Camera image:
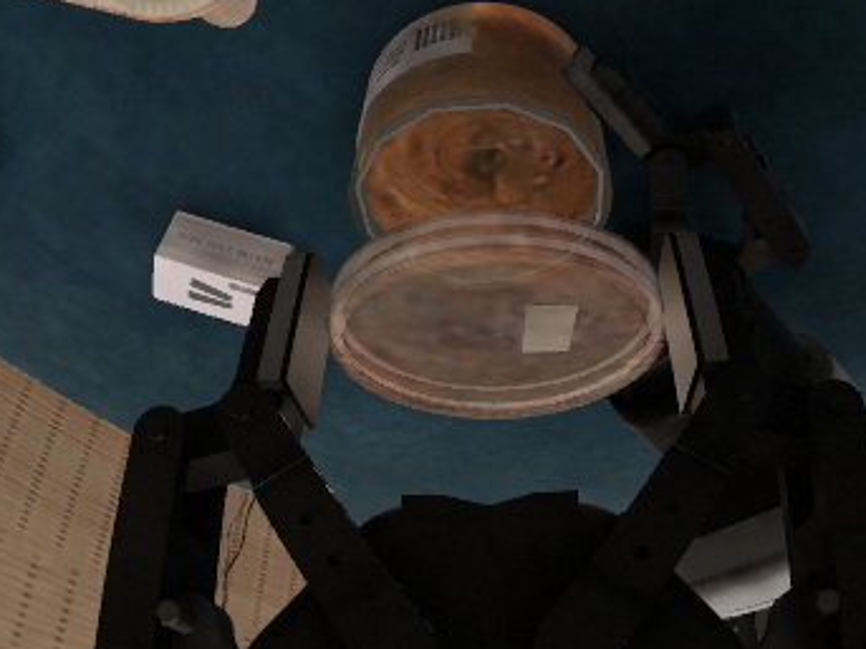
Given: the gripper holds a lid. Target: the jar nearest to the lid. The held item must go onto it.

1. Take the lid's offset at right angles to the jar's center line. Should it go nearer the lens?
No

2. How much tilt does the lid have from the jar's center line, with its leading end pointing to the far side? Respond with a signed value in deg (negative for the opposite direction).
-5

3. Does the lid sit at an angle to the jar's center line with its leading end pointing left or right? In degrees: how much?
0 degrees

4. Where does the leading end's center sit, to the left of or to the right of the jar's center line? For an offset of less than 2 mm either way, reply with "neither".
right

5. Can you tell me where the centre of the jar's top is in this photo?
(480, 204)

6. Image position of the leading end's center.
(496, 315)

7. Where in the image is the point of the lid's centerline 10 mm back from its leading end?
(496, 348)

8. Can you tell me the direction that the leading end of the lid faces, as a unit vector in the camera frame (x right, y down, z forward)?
[0.01, -0.70, 0.71]

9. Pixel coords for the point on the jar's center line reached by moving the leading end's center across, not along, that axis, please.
(481, 326)

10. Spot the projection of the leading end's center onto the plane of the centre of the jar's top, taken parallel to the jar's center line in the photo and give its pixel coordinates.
(493, 192)
